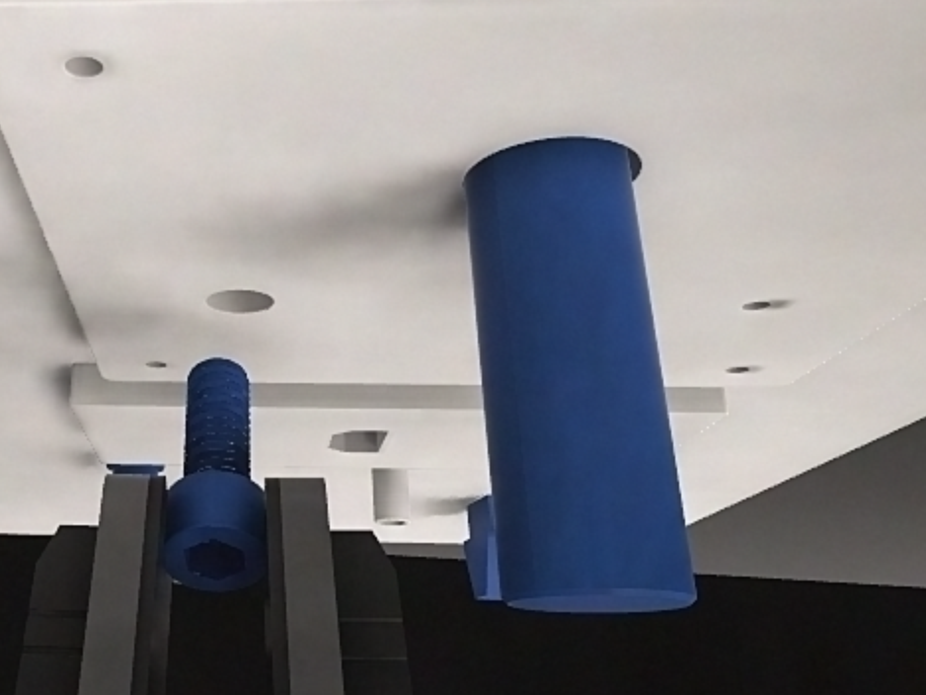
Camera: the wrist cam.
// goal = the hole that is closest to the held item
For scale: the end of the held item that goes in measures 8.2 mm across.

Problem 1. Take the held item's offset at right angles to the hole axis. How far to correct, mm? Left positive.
-3 mm

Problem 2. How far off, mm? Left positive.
3 mm

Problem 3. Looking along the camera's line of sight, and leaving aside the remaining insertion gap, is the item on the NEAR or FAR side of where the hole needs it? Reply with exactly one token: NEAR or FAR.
FAR

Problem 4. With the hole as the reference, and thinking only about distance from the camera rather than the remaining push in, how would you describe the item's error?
Further from the camera than the target

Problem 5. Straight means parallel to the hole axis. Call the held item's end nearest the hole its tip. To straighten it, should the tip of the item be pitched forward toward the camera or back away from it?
The tip should be pitched forward toward the camera.

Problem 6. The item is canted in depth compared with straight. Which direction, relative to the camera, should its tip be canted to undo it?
Toward the camera

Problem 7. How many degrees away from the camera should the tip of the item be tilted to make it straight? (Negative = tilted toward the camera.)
-27°
